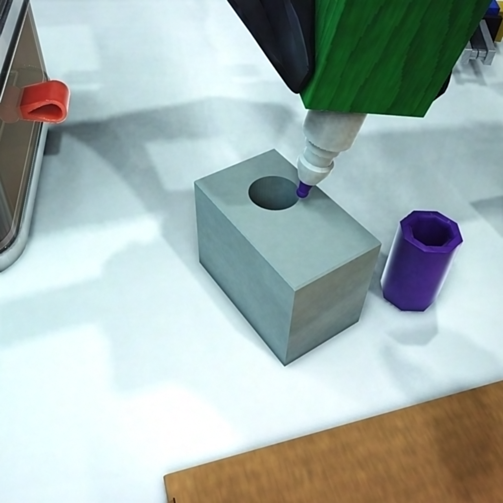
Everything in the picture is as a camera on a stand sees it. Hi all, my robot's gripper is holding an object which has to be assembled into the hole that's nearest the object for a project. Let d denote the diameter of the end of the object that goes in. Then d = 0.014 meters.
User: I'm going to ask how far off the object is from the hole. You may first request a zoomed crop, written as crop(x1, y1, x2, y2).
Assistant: crop(170, 30, 460, 320)
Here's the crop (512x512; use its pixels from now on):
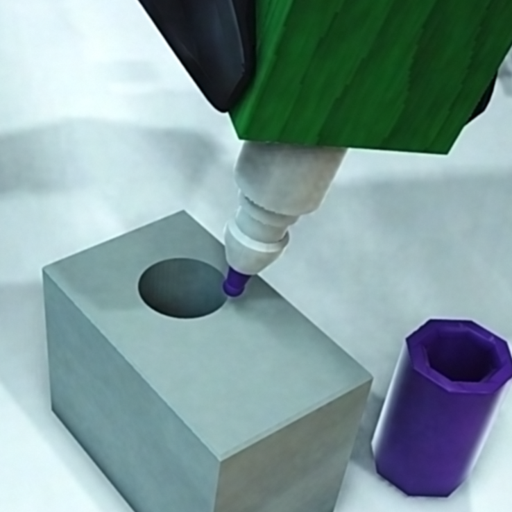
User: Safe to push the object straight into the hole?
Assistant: No. Tilt the object's rear end 12° left, pivoting on its lower end. Shift the object 8.0 mm left and 4.0 mm away from the camera. Then guide it straight in.
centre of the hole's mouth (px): (183, 287)
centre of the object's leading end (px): (230, 293)
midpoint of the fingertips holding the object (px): (341, 106)
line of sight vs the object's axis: 48°
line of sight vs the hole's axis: 49°
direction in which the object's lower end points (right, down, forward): [-0.23, 0.61, 0.76]
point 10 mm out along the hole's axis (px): (187, 241)
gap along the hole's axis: 3.1 mm
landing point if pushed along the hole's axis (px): (228, 307)
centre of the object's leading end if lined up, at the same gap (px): (184, 273)
